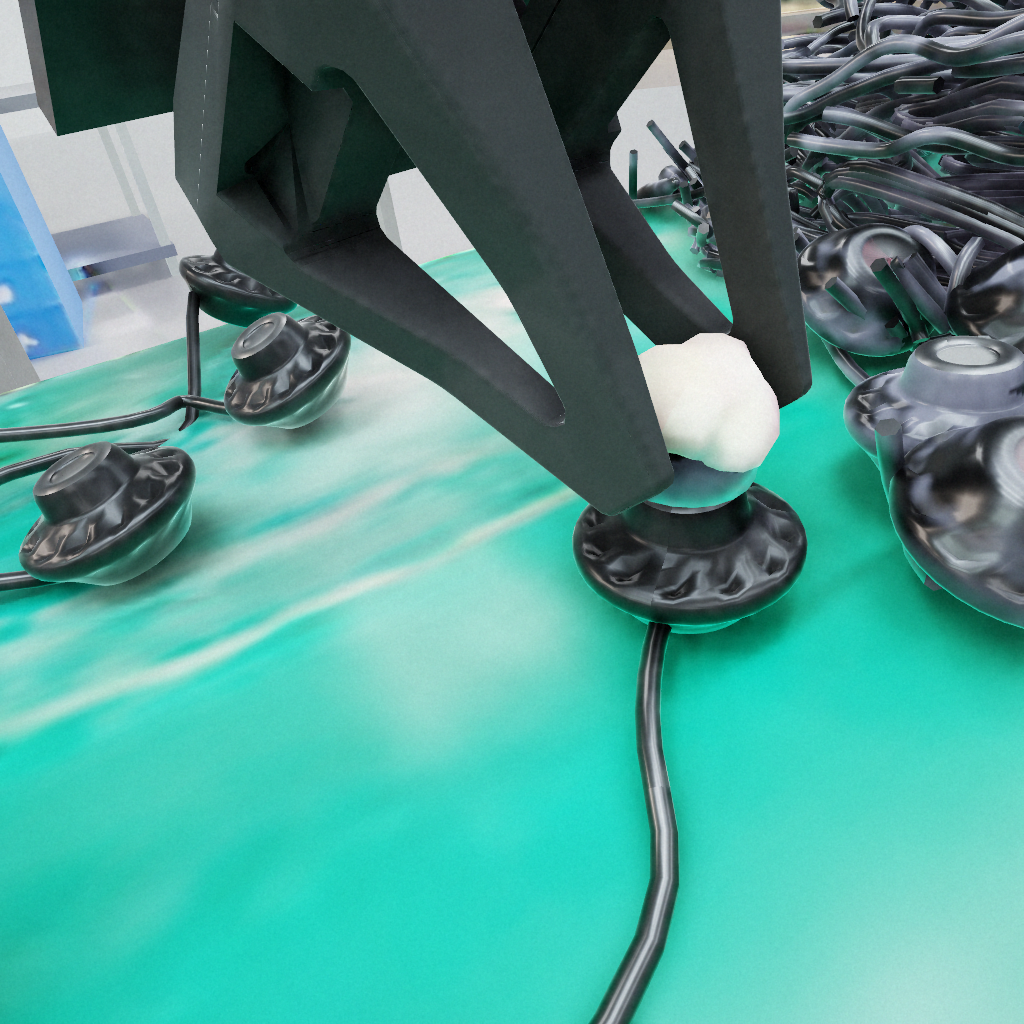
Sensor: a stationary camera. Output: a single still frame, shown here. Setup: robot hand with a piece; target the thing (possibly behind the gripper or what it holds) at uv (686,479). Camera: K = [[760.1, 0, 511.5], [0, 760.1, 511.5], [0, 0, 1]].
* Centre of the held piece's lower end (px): (676, 454)
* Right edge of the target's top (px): (743, 479)
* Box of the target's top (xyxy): [631, 451, 742, 511]
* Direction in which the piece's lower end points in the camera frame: [-0.01, 0.74, 0.68]
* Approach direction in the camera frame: [0.13, 0.81, 0.57]
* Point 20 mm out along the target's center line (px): (686, 371)
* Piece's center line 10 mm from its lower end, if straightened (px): (676, 398)
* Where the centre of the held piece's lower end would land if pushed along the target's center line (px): (677, 497)

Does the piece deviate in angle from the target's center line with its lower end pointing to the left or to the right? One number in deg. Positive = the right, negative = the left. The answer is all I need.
-8.8

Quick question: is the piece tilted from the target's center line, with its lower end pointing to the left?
Yes

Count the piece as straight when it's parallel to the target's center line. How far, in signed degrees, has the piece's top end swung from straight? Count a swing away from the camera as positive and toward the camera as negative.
-5.8°

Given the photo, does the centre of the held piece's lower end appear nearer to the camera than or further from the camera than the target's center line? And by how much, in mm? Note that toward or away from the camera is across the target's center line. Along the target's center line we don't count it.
Nearer, 5.2 mm

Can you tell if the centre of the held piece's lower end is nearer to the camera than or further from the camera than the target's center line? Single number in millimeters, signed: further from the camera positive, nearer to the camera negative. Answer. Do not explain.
-5.2
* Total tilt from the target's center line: 10.5 degrees
